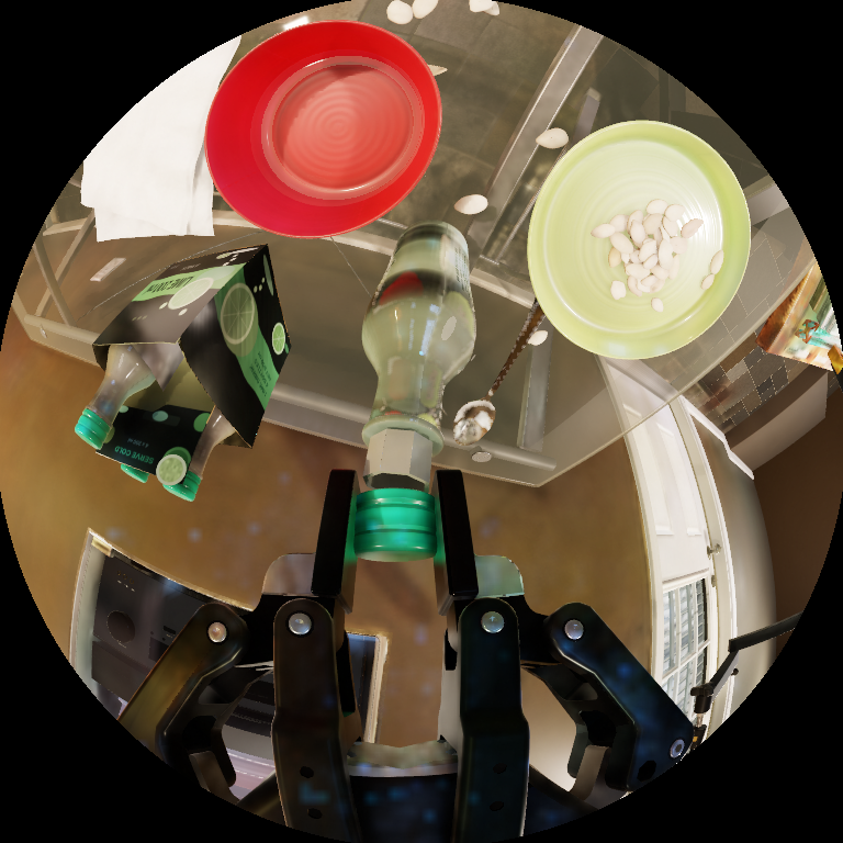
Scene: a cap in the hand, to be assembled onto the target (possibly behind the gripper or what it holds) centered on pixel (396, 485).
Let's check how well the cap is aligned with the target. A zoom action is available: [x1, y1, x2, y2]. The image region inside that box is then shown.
[310, 450, 460, 600]
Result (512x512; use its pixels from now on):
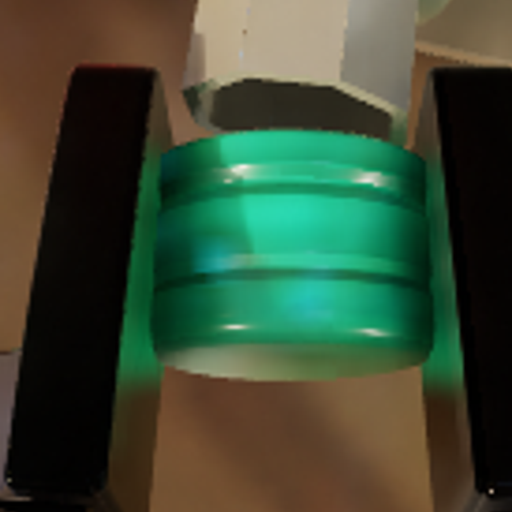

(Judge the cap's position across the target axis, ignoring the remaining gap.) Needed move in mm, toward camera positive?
5.3 mm

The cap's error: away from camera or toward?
Away from the camera.

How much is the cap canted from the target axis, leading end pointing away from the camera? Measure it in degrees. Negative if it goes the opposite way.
1

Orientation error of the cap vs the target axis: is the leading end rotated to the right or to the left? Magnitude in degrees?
left, 7°

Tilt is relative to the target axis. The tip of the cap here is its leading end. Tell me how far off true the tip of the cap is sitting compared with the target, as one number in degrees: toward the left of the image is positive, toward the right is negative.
7°
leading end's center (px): (290, 179)
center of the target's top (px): (296, 119)
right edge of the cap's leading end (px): (432, 180)
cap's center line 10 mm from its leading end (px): (291, 288)
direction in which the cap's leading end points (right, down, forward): [-0.04, -0.82, 0.57]
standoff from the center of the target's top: 3.7 mm
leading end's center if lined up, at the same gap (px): (290, 160)
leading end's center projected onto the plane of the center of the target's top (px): (295, 140)
